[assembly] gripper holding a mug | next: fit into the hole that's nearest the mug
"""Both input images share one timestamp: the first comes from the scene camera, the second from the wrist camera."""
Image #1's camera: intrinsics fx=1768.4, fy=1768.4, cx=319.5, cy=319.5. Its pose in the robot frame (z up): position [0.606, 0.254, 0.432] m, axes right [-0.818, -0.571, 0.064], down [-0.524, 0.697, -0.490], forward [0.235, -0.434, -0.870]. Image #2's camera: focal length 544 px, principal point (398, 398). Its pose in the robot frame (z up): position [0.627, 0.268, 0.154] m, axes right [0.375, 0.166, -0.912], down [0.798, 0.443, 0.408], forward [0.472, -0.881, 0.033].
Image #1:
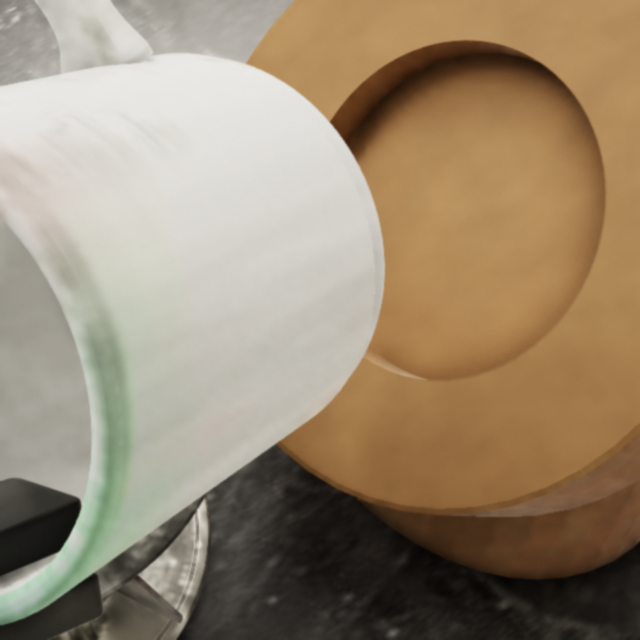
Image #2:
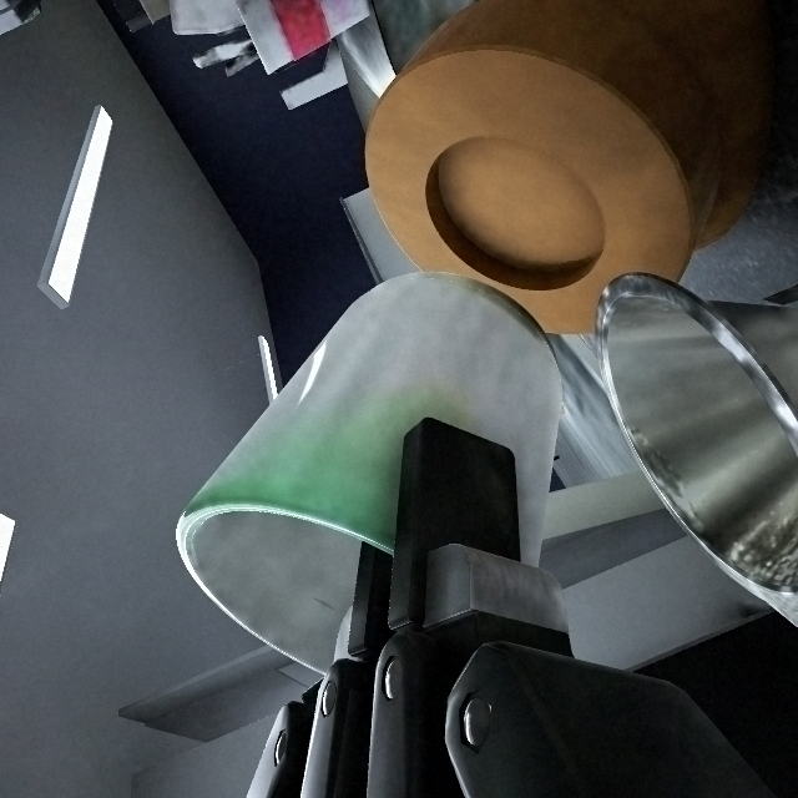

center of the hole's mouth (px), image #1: (444, 209)
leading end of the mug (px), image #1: (222, 243)
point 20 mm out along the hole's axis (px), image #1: (403, 194)
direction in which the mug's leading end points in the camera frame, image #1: [0.49, -0.28, 0.82]
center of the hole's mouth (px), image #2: (509, 222)
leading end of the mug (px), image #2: (447, 368)
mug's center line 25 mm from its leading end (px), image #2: (424, 418)
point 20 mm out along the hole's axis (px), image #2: (488, 255)
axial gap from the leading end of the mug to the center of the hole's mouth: 83 mm
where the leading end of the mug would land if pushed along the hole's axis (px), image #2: (545, 202)
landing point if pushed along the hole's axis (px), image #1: (422, 295)
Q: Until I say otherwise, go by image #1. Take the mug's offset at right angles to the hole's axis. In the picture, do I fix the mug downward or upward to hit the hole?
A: Fix it upward in the picture.
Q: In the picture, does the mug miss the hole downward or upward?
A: It misses downward in the picture.
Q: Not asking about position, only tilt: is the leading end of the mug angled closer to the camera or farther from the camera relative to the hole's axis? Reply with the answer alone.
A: farther
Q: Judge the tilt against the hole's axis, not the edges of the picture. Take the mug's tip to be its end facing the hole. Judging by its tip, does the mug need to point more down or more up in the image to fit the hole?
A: down
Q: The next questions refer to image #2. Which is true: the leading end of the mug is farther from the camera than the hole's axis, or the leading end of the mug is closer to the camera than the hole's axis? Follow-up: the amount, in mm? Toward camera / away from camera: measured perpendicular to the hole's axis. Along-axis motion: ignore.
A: 19 mm closer
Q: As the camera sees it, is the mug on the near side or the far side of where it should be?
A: the near side
